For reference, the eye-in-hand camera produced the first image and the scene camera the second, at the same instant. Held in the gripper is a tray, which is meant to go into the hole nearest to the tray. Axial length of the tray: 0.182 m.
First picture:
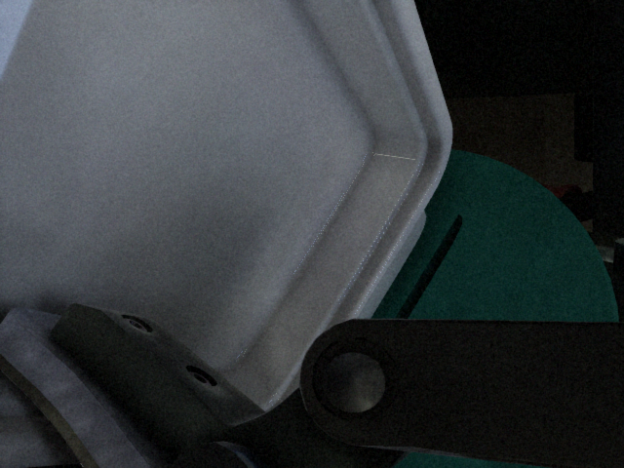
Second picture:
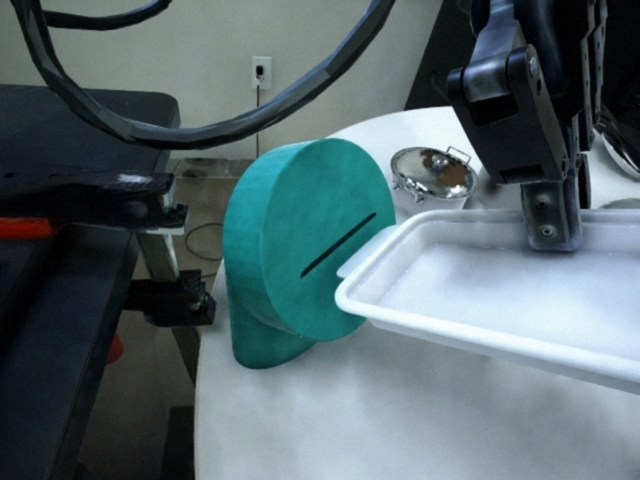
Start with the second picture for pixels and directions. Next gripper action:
Move the tray 4 mm up in the image and 3 mm closer to the camera. Then guide it straight in.
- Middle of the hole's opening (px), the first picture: [401, 317]
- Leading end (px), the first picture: [378, 301]
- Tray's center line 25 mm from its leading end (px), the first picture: [352, 282]
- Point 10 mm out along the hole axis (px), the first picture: [393, 311]
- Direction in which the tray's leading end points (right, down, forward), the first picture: [0.39, 0.32, 0.87]
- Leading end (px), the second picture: [360, 249]
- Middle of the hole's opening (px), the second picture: [341, 241]
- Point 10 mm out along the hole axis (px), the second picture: [354, 242]
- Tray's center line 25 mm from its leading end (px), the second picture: [396, 252]
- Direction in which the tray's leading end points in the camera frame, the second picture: [-0.72, -0.05, 0.70]
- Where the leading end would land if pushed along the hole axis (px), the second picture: [343, 247]
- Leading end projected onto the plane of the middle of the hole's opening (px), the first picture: [389, 309]
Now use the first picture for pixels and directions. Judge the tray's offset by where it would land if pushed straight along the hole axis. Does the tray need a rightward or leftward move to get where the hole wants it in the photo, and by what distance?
Rightward, 4 mm
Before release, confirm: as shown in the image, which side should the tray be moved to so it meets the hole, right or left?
Right
